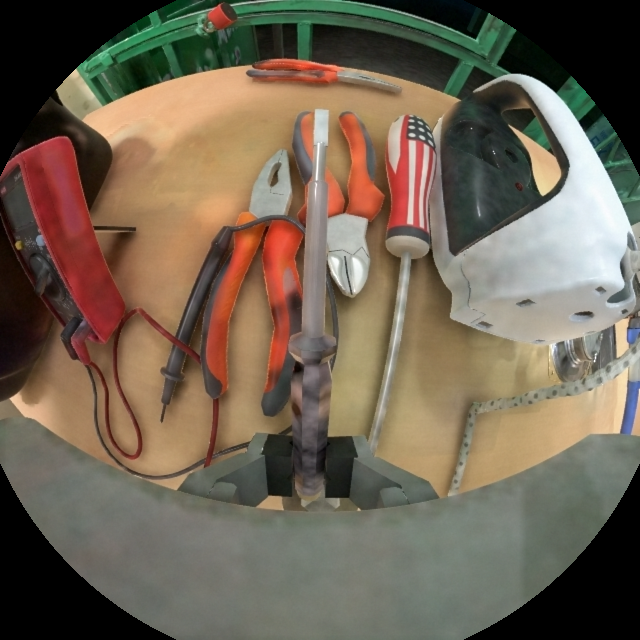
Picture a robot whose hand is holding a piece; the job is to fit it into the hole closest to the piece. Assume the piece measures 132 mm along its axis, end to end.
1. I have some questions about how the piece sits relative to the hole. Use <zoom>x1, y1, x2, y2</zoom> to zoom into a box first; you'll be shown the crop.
<zoom>260, 410, 380, 530</zoom>
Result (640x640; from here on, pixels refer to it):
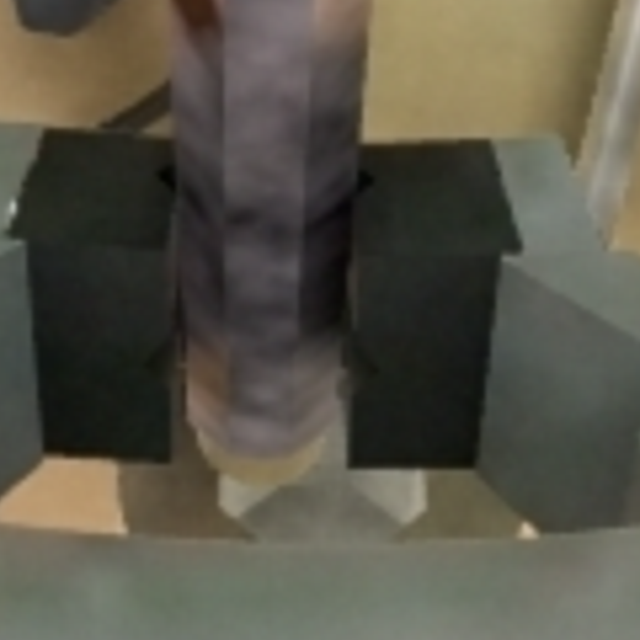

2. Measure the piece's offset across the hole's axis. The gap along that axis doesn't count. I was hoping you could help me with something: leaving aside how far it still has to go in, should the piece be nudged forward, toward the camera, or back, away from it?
forward

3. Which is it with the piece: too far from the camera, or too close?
Too far from the camera, 2.6 mm.

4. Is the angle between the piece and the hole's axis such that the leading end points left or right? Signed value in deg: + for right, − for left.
-1

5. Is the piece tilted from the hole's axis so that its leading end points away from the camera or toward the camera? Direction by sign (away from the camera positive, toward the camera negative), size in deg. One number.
1

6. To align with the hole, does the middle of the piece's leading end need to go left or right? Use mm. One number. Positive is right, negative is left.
5.0

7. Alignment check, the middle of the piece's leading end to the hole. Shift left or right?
Right

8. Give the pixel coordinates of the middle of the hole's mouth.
(322, 475)

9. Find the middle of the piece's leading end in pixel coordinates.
(261, 440)

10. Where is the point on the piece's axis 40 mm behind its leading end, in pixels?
(268, 119)

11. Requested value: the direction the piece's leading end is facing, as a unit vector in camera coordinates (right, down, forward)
[-0.04, 0.95, 0.32]

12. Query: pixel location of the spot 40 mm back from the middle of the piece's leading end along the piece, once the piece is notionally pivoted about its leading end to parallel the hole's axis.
(262, 107)

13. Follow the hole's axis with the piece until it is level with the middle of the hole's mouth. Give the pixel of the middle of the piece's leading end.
(261, 448)

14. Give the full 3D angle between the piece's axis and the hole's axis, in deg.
2°
